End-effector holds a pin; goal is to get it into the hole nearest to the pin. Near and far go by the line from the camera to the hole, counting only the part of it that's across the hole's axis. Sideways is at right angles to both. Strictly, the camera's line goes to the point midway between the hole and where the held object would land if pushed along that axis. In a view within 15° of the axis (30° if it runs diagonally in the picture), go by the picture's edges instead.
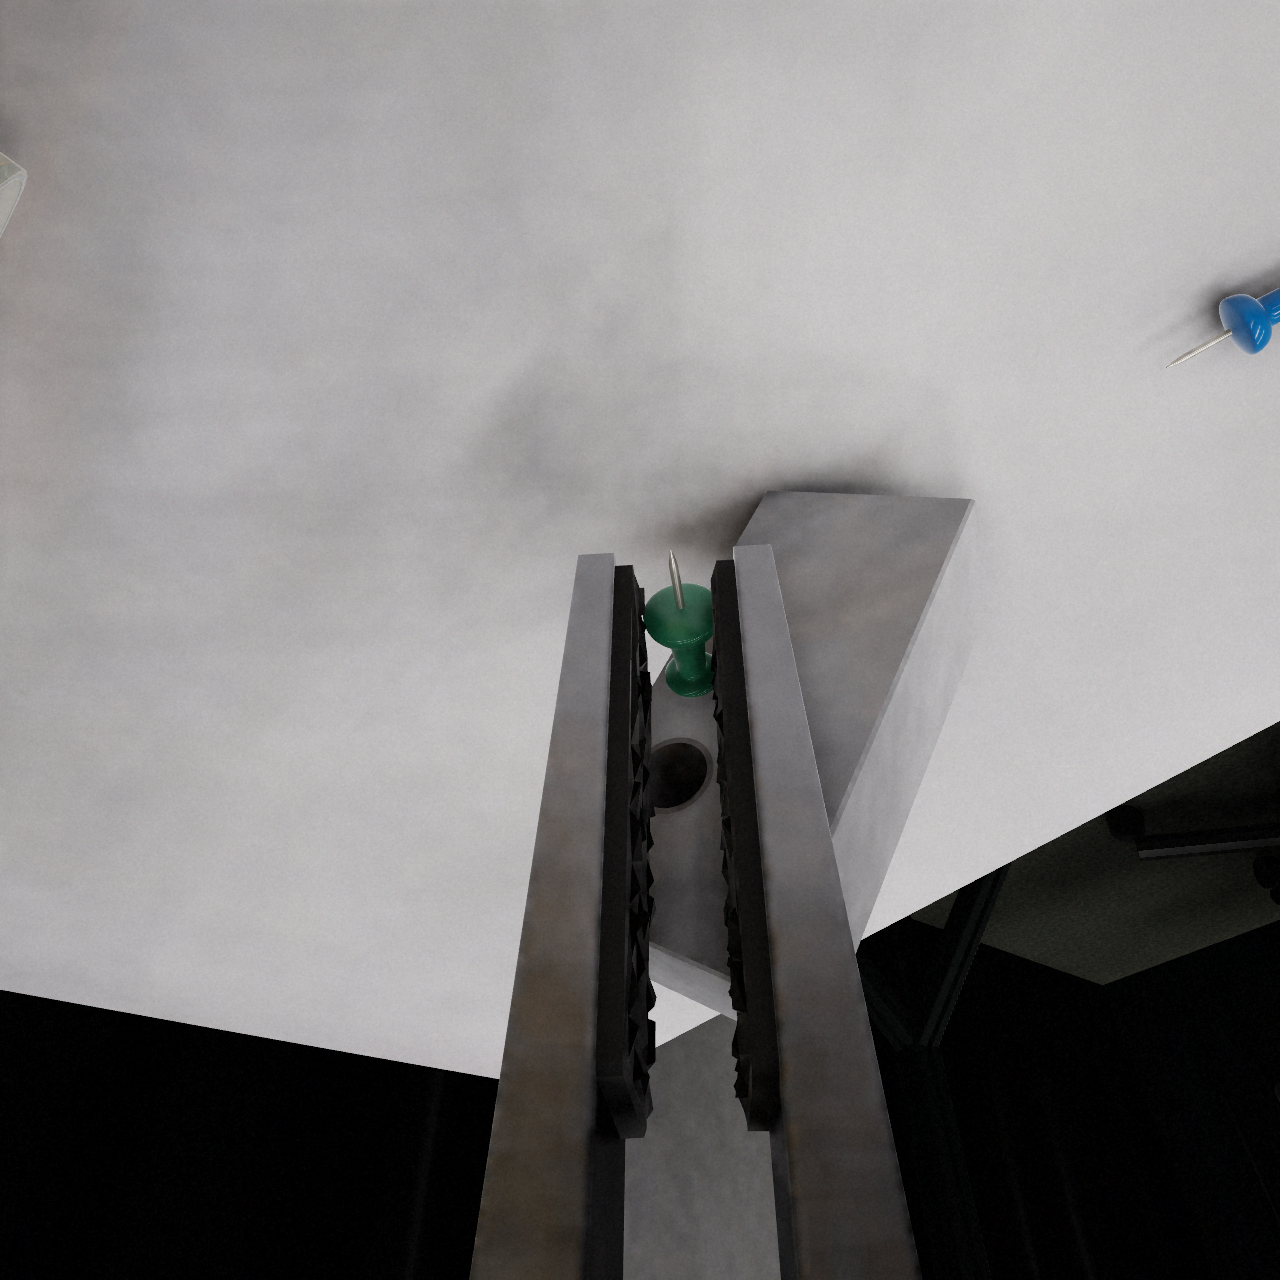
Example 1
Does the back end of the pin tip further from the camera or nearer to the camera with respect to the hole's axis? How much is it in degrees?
nearer, 9°
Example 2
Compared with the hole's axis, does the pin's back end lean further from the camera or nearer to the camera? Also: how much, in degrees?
nearer, 9°
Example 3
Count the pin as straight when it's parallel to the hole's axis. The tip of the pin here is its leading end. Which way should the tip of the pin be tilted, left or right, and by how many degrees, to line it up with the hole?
Right, 11 degrees
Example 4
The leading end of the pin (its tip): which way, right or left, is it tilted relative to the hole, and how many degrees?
Left, 11°
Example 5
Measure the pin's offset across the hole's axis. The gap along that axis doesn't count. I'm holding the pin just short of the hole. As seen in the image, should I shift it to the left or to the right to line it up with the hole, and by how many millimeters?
To the left, 9 mm
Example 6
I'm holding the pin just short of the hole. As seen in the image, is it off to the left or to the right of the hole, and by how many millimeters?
To the right, 9 mm
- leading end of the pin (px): x=693, y=675
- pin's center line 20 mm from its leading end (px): x=672, y=563
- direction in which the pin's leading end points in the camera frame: [0.16, 0.63, 0.76]
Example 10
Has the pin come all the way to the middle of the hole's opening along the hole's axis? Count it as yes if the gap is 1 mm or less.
no
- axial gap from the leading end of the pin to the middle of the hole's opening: 15 mm
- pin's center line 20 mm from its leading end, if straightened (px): x=629, y=564
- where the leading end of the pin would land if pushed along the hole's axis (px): x=730, y=740
